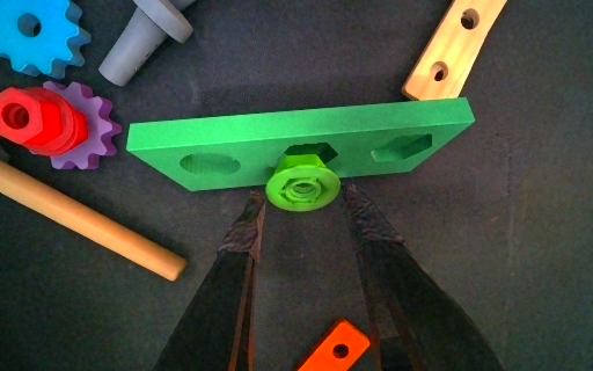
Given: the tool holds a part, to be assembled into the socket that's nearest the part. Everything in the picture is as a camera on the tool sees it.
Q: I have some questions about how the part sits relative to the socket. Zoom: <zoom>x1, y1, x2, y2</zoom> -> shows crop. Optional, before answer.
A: <zoom>200, 120, 350, 270</zoom>
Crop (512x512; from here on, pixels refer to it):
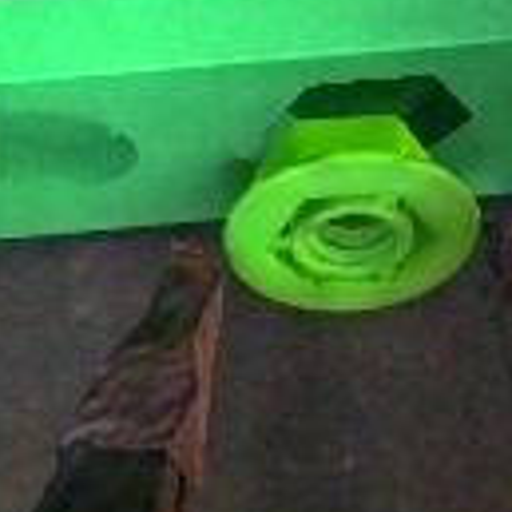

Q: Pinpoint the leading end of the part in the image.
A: [345, 176]

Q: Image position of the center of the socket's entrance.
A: [367, 126]

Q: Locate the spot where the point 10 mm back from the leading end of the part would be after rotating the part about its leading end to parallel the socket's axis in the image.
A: [352, 242]

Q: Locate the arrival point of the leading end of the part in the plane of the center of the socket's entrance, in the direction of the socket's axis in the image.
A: [340, 129]

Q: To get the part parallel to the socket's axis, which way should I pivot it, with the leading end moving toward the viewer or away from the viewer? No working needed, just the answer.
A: toward

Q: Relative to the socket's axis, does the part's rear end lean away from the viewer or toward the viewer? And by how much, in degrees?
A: 20.3° toward

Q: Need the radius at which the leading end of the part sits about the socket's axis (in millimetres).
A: 4.0
